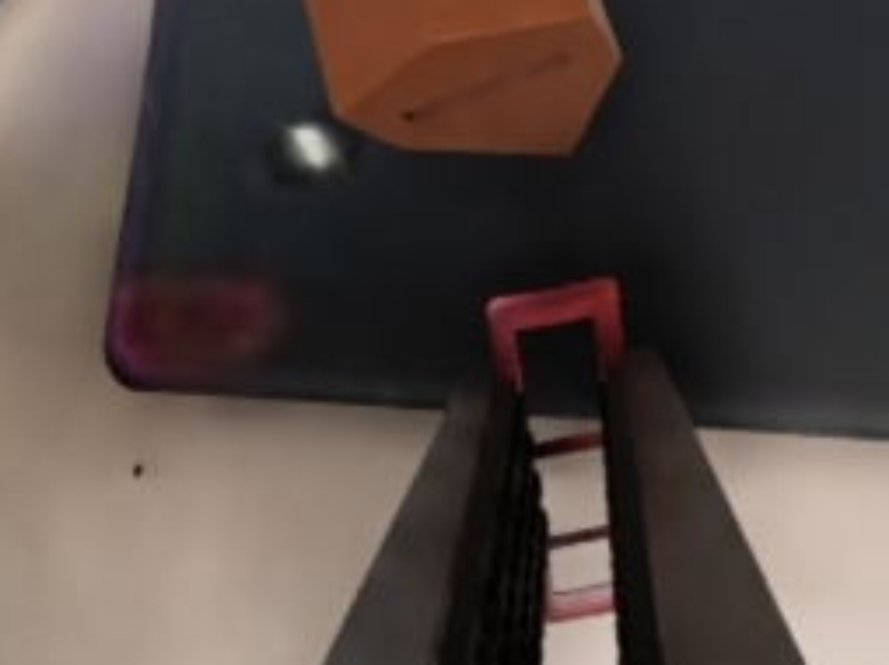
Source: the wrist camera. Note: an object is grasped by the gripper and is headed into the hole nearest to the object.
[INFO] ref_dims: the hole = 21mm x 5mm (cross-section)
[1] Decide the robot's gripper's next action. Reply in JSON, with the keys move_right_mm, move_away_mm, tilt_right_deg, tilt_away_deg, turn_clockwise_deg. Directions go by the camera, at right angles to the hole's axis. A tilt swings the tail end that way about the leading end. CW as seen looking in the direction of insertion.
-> {"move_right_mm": -0.3, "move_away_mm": -12.9, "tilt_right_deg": 7, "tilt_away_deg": -14, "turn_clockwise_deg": -6}
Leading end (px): (549, 287)
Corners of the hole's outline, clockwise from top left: (398, 115), (561, 50), (572, 62), (415, 124)
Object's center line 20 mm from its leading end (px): (580, 450)
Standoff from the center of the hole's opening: 23 mm
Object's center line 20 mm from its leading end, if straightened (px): (600, 451)
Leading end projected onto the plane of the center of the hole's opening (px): (498, 120)
